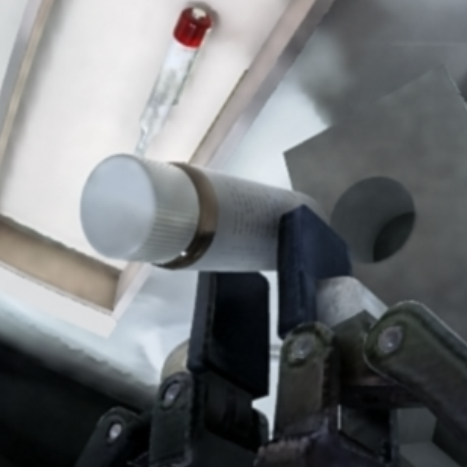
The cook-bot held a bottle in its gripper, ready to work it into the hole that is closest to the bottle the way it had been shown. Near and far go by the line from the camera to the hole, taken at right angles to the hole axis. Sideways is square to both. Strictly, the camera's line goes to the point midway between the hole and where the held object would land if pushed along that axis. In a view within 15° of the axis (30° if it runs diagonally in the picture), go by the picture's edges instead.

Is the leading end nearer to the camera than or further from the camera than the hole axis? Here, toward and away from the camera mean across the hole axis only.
Further
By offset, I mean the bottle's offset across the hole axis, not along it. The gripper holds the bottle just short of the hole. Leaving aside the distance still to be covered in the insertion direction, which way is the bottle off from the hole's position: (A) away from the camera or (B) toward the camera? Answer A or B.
A
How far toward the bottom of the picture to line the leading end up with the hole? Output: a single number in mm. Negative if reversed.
-17
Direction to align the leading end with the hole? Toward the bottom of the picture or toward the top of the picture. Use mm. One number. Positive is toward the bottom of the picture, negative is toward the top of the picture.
-17
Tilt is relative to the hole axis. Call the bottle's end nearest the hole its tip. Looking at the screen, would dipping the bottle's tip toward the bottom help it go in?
Yes
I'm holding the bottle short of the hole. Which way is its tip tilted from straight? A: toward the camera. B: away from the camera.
B
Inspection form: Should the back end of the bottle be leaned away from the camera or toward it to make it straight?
The back end should be leaned 11° away from the camera.
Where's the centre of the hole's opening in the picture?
(371, 219)
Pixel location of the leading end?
(294, 231)
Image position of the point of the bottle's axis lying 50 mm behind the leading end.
(195, 219)
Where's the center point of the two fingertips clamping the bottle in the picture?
(272, 248)
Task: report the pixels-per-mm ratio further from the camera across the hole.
2.7
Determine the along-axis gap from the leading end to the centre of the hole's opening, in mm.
17 mm
